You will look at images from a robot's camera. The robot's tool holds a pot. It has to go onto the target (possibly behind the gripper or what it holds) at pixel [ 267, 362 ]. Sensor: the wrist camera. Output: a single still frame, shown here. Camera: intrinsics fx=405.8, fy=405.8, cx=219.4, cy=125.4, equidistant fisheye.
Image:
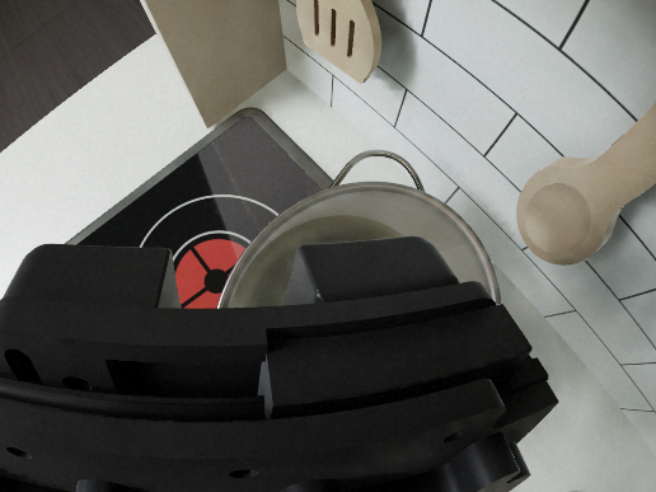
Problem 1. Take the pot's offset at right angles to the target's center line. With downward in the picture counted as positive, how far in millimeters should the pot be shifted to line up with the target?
+17.9 mm
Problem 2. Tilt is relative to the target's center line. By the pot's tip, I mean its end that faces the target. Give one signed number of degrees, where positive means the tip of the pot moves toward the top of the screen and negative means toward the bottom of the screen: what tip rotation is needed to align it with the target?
-9
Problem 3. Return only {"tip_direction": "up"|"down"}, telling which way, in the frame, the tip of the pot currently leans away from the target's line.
{"tip_direction": "up"}
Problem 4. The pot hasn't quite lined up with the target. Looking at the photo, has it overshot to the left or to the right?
It has overshot to the right.
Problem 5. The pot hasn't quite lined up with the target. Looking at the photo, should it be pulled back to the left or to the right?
It should be pulled back to the left.
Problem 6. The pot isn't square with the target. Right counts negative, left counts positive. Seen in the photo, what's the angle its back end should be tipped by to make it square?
14°
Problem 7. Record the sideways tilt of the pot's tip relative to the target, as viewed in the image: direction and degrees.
Left, 14°
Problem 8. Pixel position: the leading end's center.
[335, 325]
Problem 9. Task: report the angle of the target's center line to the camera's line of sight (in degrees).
7°
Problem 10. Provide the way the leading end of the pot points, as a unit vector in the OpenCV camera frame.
[-0.03, 0.37, 0.93]
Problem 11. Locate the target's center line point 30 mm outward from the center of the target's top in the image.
[261, 366]
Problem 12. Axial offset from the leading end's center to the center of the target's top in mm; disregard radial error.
Hard to tell from nearly end-on: about 15 to 40 mm. A look from the side would settle it.
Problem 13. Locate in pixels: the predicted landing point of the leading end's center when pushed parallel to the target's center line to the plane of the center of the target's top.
[333, 326]
